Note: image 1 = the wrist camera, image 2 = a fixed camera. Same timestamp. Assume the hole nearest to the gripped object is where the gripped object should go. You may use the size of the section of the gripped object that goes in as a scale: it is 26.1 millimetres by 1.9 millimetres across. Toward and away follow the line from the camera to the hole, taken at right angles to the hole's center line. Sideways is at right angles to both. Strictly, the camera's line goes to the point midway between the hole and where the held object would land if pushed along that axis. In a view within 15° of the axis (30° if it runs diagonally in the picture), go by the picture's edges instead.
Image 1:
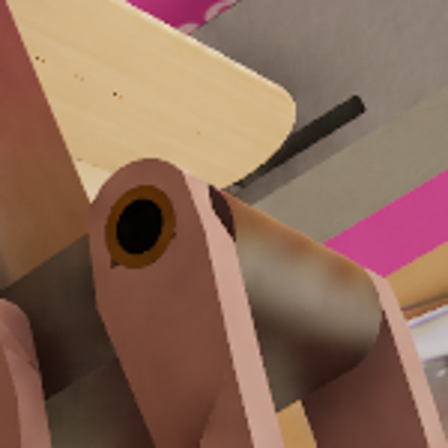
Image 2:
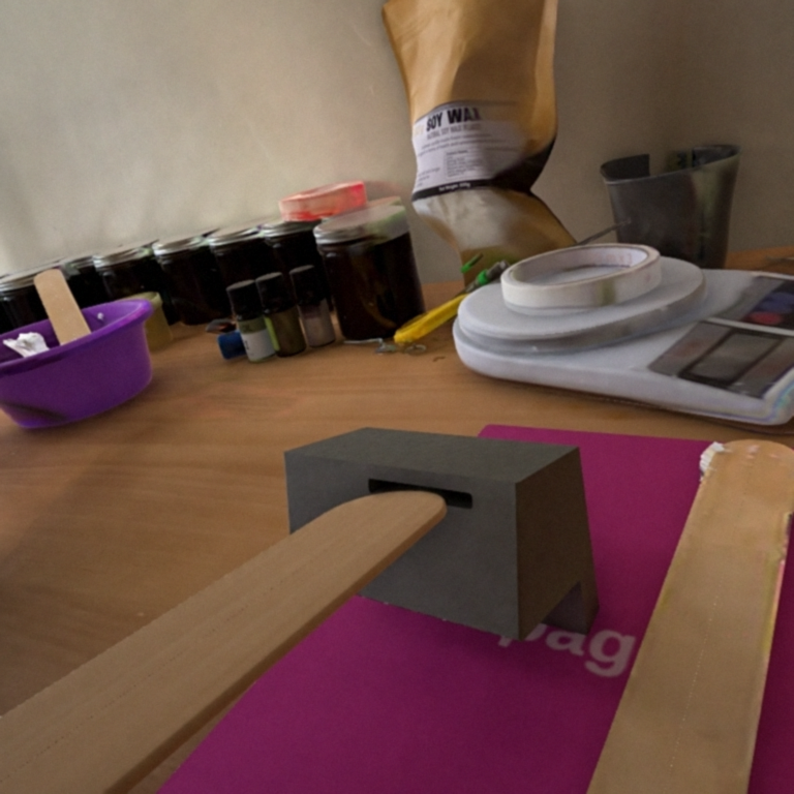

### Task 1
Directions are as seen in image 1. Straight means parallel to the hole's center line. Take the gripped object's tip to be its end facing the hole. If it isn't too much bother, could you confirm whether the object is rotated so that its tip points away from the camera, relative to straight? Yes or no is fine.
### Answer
No
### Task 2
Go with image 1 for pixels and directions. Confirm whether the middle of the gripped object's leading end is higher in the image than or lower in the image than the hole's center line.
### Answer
Lower
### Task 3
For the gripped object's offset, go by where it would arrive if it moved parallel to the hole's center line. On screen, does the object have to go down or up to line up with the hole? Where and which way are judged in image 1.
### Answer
Up
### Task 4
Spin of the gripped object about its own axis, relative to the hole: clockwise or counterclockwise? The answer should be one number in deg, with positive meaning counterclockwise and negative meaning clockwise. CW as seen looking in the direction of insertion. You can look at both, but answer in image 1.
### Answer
7
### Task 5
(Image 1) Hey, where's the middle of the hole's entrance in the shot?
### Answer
(294, 144)
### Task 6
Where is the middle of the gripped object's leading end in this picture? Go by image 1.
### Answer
(261, 159)
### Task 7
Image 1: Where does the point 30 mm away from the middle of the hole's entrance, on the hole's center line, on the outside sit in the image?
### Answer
(223, 101)
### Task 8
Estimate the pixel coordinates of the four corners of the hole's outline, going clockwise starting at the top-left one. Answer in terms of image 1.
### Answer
(223, 177), (357, 93), (368, 110), (231, 195)
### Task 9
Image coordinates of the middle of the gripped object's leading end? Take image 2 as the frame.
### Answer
(411, 494)
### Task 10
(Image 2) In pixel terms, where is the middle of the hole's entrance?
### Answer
(417, 492)
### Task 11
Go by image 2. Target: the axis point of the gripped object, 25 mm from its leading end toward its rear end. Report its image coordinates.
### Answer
(342, 542)
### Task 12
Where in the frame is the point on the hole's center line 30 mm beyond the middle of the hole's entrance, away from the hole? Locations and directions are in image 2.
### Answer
(329, 535)
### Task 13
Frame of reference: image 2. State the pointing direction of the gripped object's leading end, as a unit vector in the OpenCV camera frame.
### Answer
[0.50, -0.21, 0.84]
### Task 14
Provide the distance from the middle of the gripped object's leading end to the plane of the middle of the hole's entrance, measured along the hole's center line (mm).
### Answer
8.6
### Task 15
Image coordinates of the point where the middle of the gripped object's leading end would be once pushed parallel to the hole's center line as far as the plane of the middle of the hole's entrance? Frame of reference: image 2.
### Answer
(433, 483)
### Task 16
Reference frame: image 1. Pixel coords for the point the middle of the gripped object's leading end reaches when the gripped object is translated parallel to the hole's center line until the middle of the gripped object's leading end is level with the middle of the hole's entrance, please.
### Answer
(280, 170)
